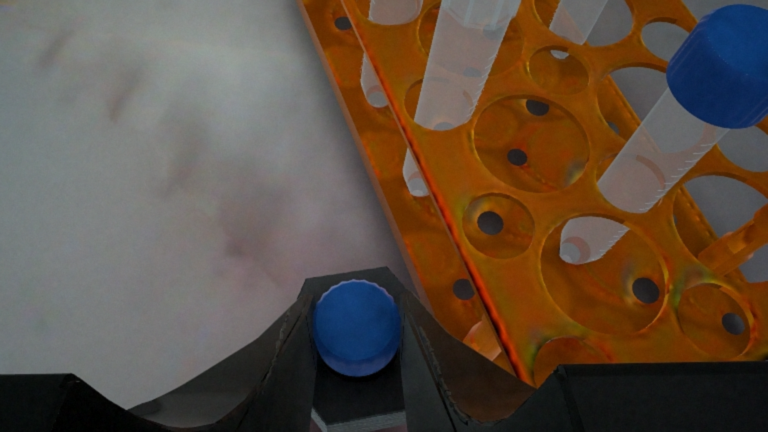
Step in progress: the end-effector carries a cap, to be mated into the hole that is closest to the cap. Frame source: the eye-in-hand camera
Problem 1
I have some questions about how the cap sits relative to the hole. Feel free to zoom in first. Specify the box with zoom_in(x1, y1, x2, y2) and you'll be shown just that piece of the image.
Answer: zoom_in(290, 252, 470, 432)
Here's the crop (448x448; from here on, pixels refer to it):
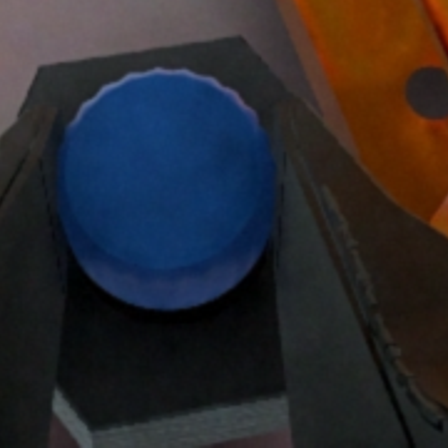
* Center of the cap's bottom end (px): [168, 202]

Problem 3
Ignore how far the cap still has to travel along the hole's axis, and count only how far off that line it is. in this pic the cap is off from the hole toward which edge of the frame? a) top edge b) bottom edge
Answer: b

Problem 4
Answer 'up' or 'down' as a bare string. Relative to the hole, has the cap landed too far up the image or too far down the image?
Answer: down
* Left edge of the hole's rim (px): [66, 218]
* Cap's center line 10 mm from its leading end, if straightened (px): [171, 173]
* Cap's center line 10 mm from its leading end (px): [165, 176]
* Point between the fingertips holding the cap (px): [163, 88]
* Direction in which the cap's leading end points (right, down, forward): [-0.01, 0.43, 0.90]
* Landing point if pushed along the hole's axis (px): [166, 227]

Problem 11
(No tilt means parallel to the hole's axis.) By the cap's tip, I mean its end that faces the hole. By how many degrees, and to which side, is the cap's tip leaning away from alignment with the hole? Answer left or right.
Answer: 3 degrees, right

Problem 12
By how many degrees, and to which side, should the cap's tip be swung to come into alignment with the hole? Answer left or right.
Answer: 3 degrees, left
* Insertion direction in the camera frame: [-0.06, 0.45, 0.89]
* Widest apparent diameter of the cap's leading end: 212 px
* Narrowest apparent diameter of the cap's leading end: 206 px
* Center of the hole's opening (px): [170, 219]

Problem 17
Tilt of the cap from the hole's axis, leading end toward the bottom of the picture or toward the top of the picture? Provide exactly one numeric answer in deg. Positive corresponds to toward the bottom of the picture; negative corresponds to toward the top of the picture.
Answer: -1
